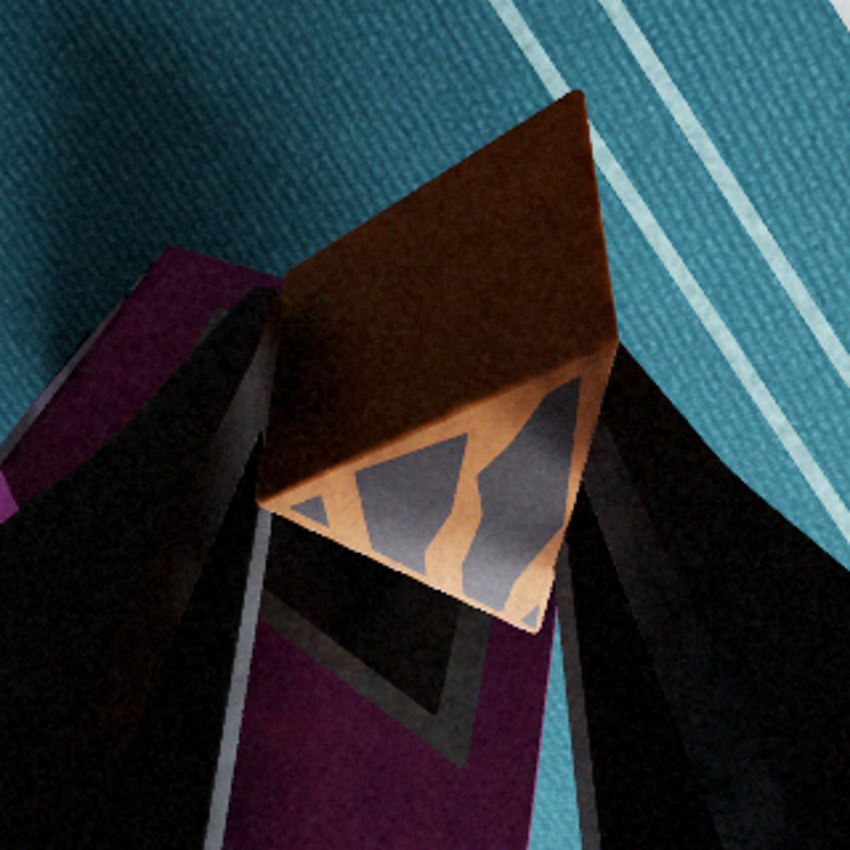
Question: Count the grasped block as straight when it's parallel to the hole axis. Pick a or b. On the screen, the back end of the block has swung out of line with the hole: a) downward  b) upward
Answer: a

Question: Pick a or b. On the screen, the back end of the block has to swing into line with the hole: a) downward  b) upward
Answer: b

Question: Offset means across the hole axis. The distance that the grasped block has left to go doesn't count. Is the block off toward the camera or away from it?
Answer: toward

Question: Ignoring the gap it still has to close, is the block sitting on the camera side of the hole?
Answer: Yes

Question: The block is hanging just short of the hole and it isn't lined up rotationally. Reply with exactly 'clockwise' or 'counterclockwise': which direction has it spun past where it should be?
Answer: counterclockwise

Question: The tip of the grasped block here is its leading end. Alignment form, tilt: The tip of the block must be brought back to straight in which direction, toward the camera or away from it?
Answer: The tip must be brought back 2° away from the camera.

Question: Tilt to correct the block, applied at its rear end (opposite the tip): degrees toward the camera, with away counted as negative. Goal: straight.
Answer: 2°
